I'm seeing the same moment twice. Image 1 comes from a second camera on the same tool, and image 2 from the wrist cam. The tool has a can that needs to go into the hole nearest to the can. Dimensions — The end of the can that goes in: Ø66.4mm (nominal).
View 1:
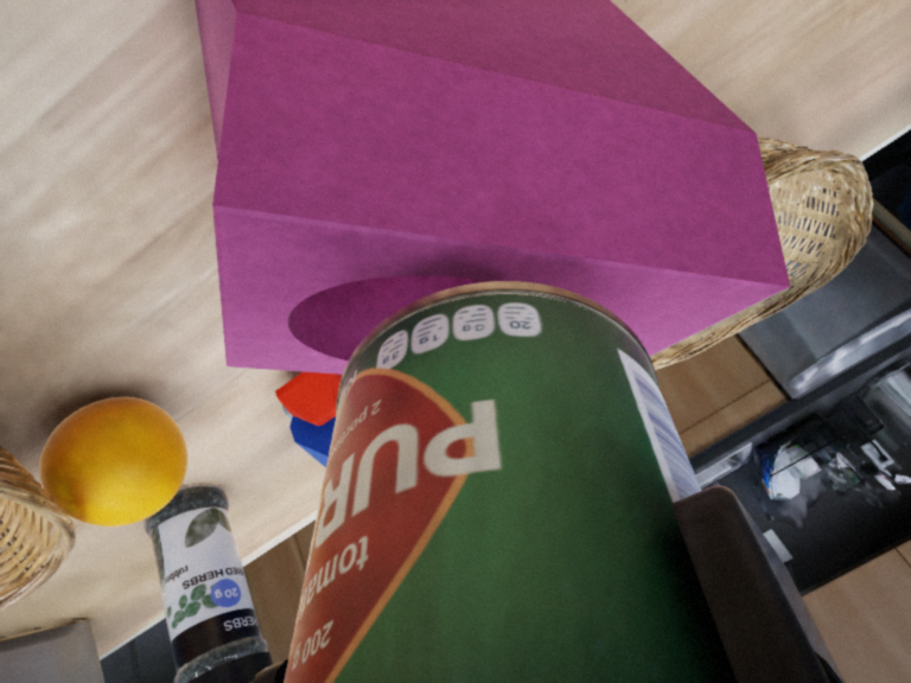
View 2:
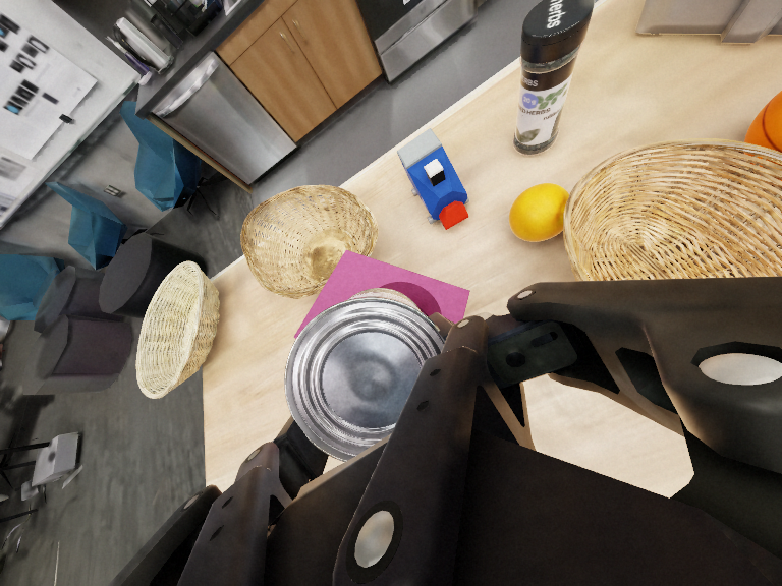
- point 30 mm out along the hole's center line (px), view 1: (421, 441)
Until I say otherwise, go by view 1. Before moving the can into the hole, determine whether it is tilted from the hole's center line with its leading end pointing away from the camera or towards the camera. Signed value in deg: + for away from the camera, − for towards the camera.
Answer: 33
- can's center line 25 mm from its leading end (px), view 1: (505, 511)
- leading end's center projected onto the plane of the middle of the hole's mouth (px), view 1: (490, 287)
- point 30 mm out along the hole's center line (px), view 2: (404, 300)
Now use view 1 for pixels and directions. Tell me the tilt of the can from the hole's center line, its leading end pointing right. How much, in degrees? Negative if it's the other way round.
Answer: 0
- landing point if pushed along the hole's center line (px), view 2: (379, 346)
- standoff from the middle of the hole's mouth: 29.2 mm
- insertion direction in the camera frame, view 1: [-0.02, -0.94, 0.33]
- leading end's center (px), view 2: (379, 335)
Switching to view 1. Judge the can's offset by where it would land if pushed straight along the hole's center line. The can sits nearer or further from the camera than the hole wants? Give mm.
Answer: Nearer, 27.9 mm.
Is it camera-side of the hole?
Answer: Yes.
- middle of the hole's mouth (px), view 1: (420, 331)
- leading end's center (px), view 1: (496, 413)
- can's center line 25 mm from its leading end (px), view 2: (377, 345)
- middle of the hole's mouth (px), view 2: (402, 315)
